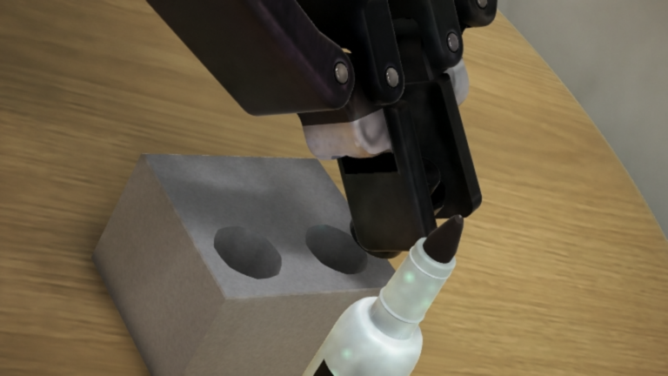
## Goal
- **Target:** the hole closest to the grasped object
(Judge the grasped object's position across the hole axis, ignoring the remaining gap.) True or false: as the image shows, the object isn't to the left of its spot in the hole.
True

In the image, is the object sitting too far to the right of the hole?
Yes

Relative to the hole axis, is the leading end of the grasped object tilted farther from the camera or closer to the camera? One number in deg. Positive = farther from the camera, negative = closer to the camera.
10.6

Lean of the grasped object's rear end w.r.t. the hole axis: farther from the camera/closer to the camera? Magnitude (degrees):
Closer, 10.6 degrees
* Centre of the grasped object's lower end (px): x=376, y=235
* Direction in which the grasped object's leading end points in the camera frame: [-0.42, 0.62, 0.66]
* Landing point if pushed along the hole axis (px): x=360, y=260
